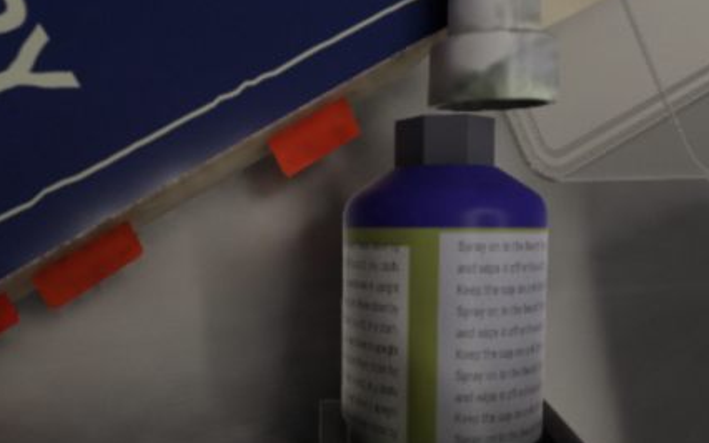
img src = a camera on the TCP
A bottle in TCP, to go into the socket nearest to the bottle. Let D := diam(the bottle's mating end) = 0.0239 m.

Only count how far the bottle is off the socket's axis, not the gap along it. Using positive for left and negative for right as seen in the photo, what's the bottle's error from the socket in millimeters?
+11 mm

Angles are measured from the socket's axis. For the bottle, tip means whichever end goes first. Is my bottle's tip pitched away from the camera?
Yes.

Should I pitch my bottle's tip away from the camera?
No.

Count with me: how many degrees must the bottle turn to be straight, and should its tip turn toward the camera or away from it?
6 degrees, toward the camera.
